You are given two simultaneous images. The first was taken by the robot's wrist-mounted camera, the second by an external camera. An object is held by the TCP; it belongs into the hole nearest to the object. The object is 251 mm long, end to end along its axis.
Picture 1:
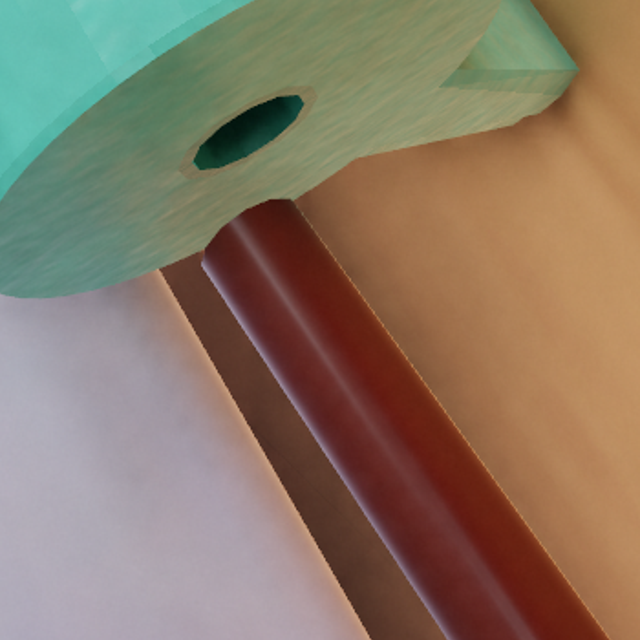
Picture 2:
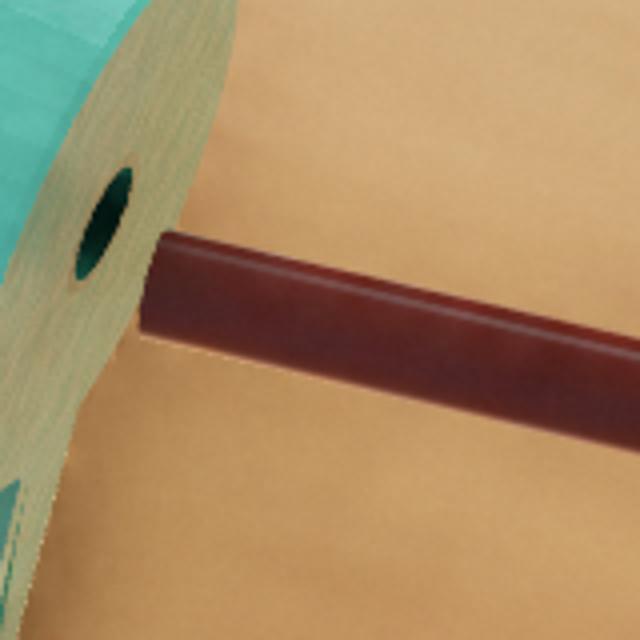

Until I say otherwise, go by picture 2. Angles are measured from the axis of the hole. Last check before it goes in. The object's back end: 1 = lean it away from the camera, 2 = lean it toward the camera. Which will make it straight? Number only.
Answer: 2

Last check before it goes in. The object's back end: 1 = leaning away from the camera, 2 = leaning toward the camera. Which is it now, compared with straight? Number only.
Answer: 1

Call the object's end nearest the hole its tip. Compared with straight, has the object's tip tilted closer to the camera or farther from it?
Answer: Closer to the camera.

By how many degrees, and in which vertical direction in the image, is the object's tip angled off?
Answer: 11° down

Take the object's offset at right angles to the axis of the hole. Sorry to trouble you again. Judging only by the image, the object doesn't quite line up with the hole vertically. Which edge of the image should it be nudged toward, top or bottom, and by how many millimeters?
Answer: Top, 2.0 mm

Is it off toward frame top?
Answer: No

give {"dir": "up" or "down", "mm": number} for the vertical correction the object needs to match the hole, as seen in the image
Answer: {"dir": "up", "mm": 2.0}

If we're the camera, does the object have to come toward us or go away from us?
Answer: away from us
